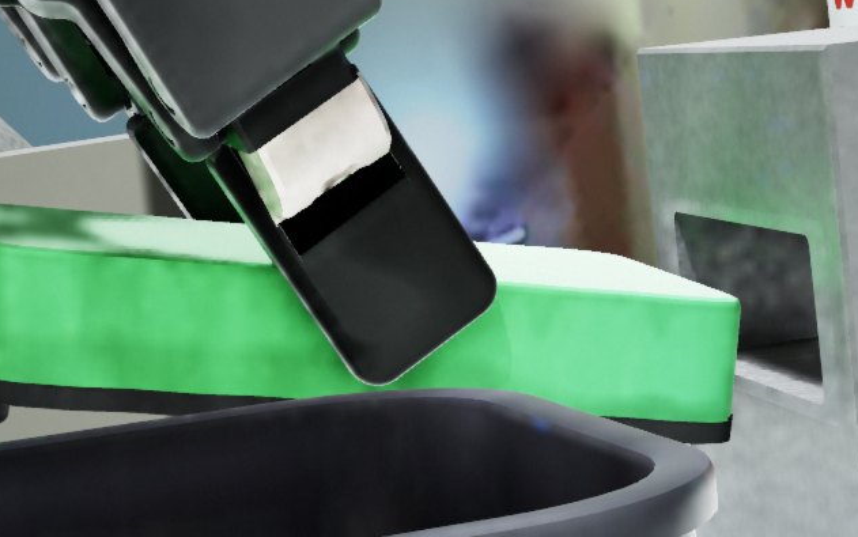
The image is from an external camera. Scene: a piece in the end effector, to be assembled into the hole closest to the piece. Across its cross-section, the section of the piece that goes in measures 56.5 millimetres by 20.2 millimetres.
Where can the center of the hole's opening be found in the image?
(743,301)

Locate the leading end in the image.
(678,343)

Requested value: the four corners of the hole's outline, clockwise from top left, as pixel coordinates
(673,211), (809,235), (825,406), (687,357)

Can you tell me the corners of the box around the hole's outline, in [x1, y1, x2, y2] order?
[673, 211, 825, 406]

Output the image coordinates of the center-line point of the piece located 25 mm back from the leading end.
(517,333)

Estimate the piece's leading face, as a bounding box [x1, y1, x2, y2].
[610, 255, 754, 443]

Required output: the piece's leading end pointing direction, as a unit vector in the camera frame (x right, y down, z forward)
[0.94, 0.08, 0.33]

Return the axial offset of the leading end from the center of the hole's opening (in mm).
7.6 mm

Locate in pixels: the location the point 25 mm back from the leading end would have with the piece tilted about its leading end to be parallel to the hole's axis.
(513,366)

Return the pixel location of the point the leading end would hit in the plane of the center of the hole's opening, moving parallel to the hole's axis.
(727,336)

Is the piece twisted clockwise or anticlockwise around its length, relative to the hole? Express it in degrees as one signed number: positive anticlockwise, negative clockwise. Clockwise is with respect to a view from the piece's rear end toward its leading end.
-3

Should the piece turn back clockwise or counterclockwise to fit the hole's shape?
counterclockwise

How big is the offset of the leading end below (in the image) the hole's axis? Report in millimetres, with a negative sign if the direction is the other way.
4.8

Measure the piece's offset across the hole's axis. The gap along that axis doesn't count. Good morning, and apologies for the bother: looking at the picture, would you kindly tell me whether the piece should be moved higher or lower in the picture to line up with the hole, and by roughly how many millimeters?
Higher, by 4.8 mm

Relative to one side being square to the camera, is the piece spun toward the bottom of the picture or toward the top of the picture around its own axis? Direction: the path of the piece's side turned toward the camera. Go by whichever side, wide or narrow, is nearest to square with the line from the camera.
Down

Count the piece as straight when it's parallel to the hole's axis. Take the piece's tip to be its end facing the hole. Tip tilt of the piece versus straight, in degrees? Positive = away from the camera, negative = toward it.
+6°

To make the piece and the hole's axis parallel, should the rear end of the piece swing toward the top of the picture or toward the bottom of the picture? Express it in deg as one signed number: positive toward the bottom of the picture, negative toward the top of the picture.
11

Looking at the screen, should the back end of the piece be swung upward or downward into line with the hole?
downward

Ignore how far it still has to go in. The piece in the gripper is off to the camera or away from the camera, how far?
Away from the camera, 9.6 mm.

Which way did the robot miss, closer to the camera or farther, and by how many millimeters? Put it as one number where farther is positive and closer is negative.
+9.6 mm

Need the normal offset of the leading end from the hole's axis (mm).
10.7 mm
